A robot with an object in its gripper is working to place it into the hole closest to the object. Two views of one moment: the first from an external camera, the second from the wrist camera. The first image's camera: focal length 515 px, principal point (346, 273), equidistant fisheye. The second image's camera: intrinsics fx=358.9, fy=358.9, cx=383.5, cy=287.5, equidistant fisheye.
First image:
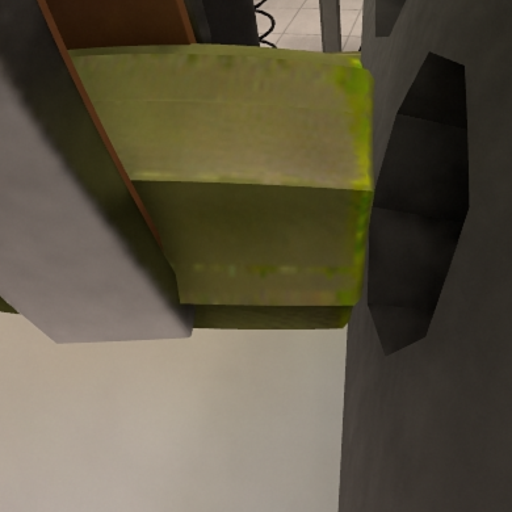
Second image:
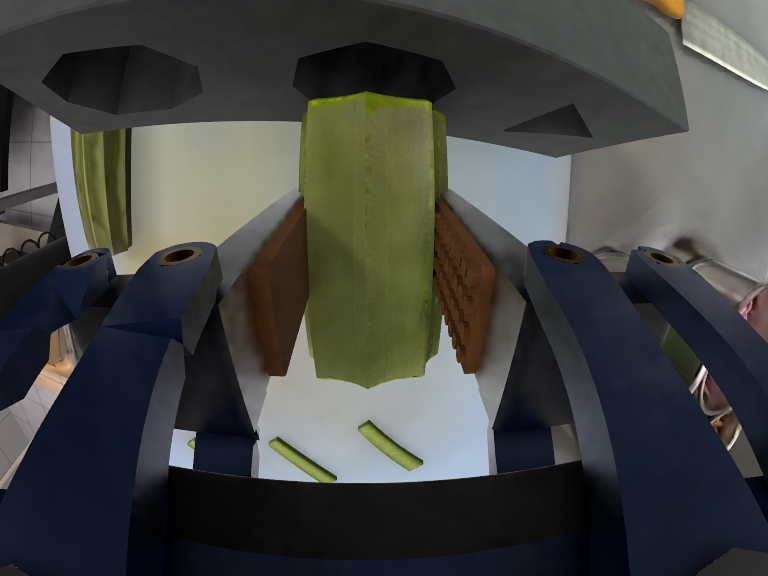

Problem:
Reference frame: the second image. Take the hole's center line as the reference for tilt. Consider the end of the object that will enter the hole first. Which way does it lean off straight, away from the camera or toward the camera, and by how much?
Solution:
Toward the camera, 7.7°

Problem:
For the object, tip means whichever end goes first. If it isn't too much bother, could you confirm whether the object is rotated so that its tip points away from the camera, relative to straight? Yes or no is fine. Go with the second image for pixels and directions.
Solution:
No

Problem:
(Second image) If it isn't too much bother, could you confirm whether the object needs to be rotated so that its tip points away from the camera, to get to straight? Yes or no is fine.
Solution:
Yes
